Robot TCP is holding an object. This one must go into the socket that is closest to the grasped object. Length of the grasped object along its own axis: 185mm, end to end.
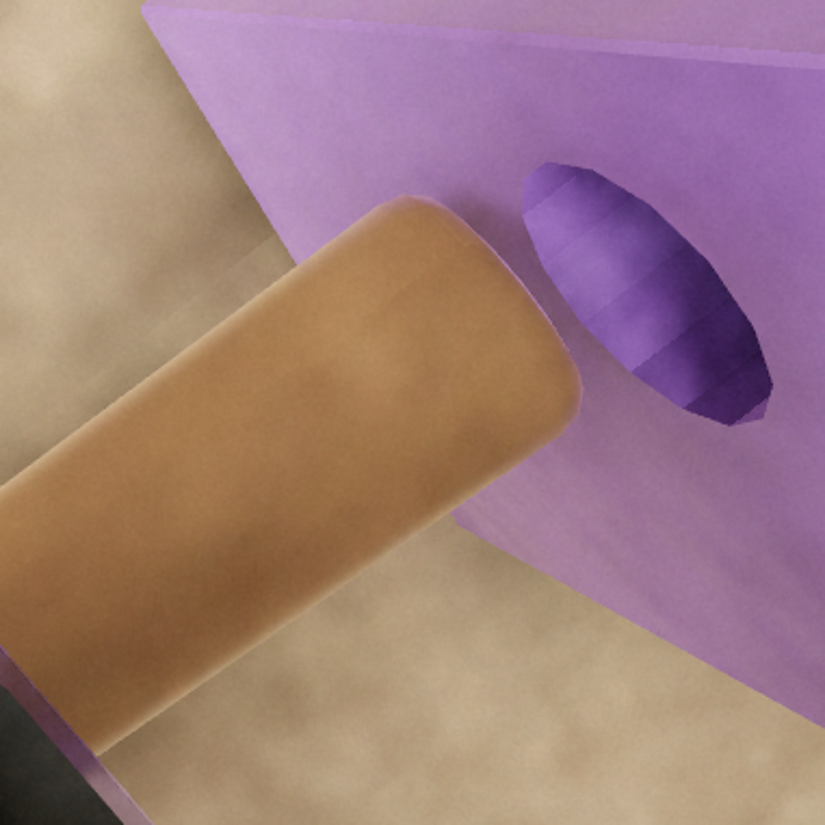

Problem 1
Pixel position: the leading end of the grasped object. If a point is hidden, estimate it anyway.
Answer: (508, 290)
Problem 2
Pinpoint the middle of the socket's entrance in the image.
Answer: (639, 295)
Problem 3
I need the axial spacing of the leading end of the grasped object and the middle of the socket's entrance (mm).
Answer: 3.6 mm
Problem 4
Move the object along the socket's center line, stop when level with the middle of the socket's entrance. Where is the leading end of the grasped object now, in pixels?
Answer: (553, 256)
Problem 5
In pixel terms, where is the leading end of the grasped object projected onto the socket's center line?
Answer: (592, 331)
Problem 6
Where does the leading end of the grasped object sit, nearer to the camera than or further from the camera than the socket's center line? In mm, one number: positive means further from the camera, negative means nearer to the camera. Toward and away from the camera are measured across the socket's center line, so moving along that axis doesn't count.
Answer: 6.0
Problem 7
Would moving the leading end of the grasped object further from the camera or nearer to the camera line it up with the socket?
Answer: Nearer
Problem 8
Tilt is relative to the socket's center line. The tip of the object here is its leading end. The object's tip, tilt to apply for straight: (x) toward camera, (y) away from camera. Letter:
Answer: y
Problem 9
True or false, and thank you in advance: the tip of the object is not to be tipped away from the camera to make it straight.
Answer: False
